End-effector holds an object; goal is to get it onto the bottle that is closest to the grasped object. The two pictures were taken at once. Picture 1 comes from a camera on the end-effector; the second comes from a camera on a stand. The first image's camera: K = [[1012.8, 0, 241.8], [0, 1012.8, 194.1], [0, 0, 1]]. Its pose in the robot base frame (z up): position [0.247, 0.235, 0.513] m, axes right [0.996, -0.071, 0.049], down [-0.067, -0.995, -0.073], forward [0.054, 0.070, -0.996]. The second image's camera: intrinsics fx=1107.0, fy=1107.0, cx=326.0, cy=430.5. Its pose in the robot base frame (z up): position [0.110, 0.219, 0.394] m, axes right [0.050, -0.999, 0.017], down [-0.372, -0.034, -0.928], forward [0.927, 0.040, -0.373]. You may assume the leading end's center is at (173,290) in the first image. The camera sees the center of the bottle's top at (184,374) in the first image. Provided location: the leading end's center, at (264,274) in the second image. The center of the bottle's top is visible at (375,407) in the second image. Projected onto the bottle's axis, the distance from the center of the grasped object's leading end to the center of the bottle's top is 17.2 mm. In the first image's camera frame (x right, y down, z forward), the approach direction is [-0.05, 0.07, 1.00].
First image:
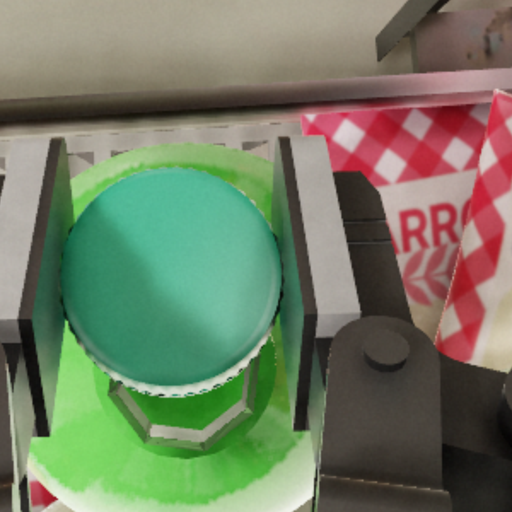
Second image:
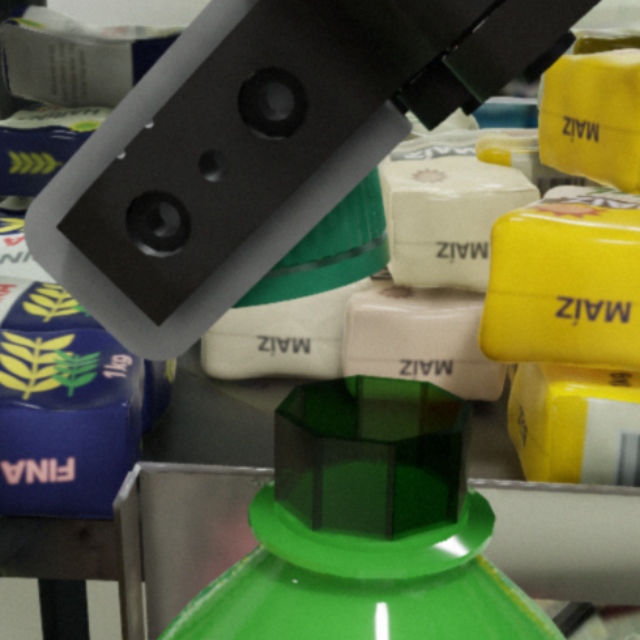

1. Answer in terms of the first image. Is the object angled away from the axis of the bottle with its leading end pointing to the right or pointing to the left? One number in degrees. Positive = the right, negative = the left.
0
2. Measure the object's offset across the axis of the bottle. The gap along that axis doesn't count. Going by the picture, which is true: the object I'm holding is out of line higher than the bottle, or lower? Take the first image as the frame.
higher
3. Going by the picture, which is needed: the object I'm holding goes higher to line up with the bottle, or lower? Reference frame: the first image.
lower
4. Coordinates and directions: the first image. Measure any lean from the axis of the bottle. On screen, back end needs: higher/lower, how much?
Lower, 9°
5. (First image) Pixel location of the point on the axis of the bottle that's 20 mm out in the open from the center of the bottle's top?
(183,388)
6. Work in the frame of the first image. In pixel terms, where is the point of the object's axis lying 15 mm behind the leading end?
(171,274)
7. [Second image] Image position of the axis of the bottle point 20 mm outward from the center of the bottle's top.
(380,254)
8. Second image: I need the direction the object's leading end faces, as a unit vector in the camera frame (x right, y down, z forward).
[0.14, 0.93, 0.35]
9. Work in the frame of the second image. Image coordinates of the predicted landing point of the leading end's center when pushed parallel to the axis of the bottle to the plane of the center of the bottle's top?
(265,405)
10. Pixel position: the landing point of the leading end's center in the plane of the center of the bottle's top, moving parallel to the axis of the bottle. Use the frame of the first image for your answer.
(175,288)
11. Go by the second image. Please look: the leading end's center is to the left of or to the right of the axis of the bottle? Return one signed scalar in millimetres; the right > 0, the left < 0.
-14.3
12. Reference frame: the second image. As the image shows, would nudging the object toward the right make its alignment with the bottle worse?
No
